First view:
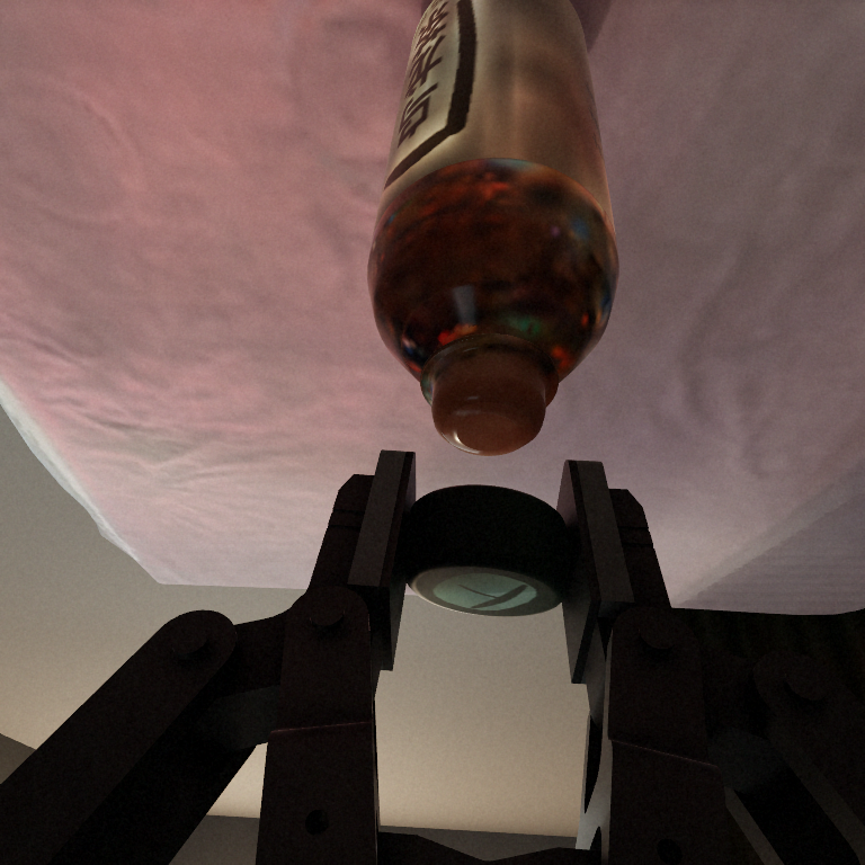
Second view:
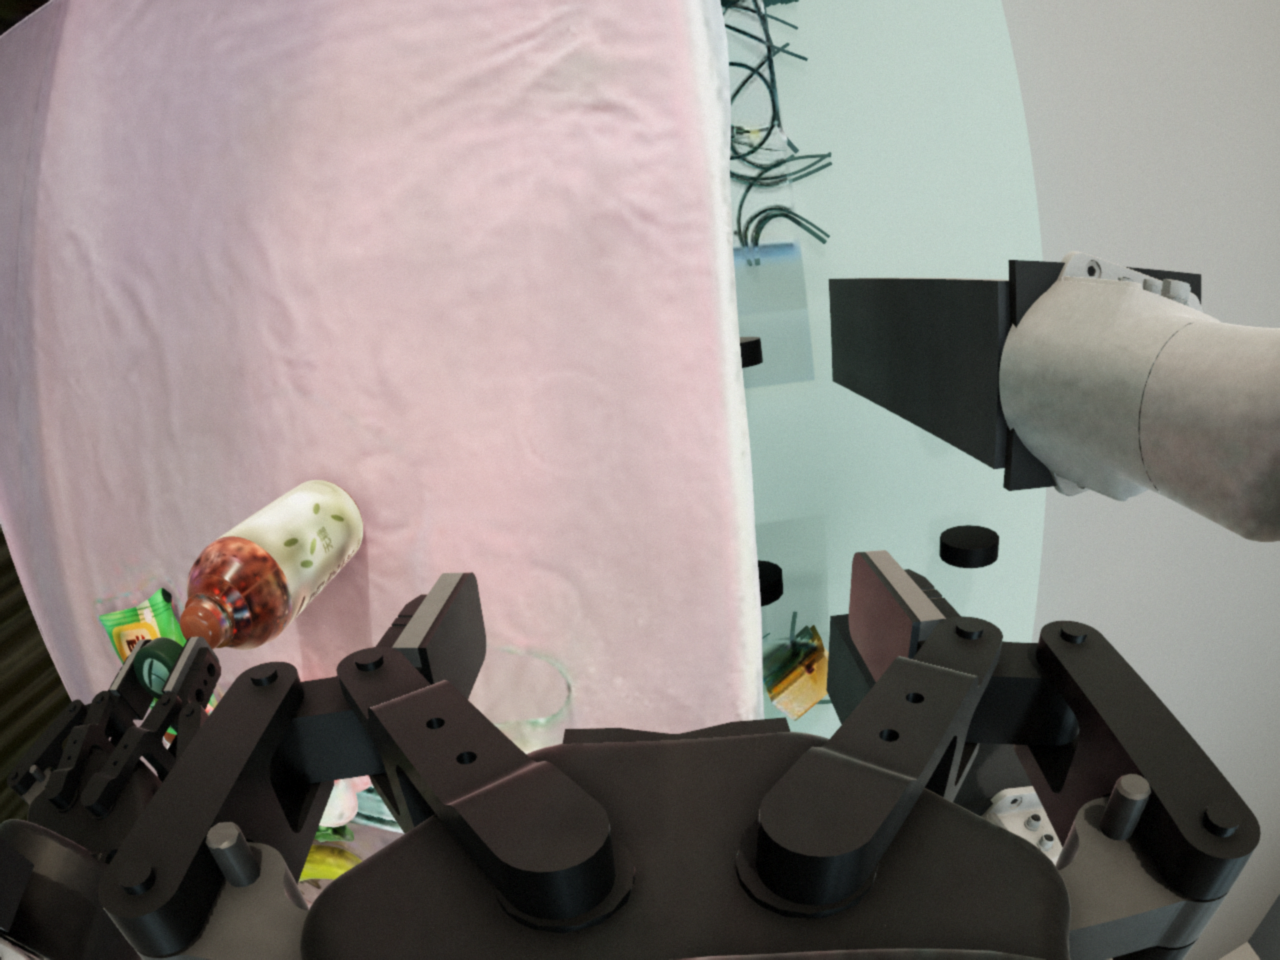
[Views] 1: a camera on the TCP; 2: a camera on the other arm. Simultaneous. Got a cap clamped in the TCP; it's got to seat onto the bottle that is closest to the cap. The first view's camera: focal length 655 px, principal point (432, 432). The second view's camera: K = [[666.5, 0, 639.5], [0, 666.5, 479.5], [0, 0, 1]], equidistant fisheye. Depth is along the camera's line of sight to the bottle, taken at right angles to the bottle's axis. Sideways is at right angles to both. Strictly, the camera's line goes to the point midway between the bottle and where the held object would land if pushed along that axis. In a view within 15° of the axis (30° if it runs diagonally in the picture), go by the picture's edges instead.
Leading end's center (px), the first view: (486, 517)
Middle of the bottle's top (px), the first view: (488, 433)
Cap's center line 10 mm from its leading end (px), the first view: (484, 564)
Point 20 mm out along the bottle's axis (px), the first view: (488, 510)
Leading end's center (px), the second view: (173, 663)
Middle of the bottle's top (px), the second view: (194, 633)
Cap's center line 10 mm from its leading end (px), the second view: (162, 672)
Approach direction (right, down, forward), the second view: [-0.01, -0.29, 0.96]
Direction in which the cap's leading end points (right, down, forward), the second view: [-0.03, -0.21, 0.98]
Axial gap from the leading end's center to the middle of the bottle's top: 24 mm
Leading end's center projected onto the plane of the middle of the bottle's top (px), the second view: (198, 640)
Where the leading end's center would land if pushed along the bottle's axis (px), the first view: (487, 422)
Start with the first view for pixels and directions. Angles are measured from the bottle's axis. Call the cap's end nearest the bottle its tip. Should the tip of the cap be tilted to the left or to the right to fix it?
The tip should be tilted to the left.
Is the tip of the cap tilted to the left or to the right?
The tip is tilted to the right.
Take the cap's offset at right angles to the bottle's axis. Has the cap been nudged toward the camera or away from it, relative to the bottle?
Toward it
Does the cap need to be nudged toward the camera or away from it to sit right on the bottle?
Away from it
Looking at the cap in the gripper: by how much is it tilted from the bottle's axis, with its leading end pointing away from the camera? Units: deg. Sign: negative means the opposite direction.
-4
